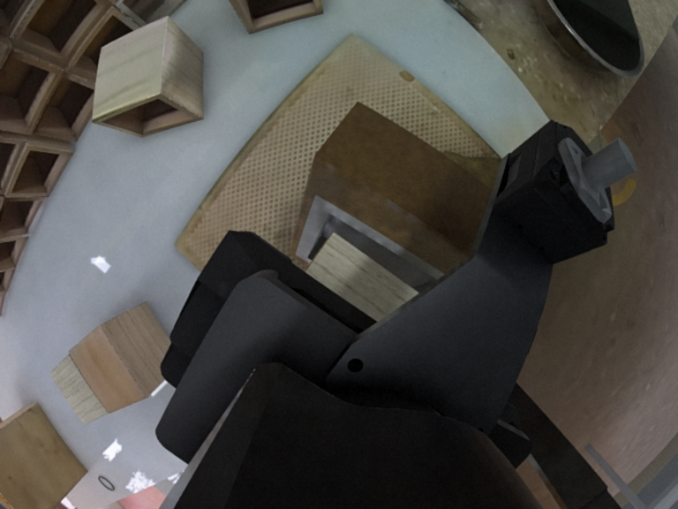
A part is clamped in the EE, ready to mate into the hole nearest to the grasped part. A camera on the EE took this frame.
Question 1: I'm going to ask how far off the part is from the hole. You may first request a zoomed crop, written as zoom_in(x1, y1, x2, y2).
zoom_in(280, 110, 600, 430)
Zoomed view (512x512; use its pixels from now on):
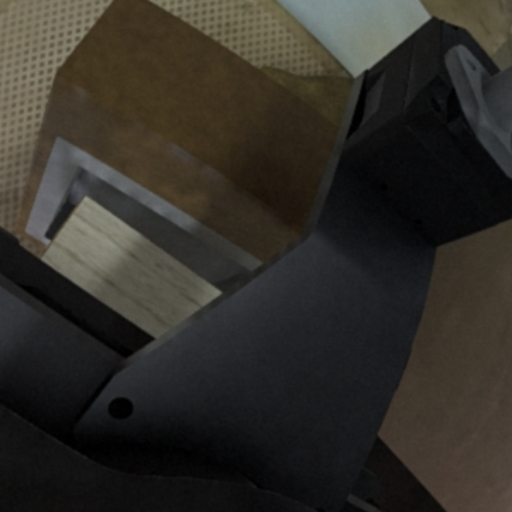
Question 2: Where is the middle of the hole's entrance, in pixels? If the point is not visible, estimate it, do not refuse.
(149, 262)
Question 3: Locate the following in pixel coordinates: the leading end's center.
(143, 293)
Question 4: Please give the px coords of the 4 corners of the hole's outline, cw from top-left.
(78, 165), (292, 297), (191, 323), (43, 236)
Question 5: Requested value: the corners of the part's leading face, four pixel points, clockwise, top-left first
(85, 193), (282, 334), (179, 356), (40, 261)
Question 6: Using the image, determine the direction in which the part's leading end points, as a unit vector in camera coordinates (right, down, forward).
[0.51, -0.75, 0.42]
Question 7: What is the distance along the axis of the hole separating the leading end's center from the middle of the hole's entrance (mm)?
11.5
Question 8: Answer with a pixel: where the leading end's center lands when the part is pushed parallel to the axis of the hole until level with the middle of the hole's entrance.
(155, 269)
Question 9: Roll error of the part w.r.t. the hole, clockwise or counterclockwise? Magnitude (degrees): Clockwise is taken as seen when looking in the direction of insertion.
1° clockwise
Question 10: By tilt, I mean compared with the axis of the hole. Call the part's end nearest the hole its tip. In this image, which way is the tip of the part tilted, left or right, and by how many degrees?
Right, 3 degrees
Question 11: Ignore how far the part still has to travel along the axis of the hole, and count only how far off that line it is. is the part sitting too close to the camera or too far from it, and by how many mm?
too far from the camera, 4.0 mm
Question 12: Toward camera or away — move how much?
4.0 mm toward the camera.
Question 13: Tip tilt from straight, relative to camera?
5° away from the camera.
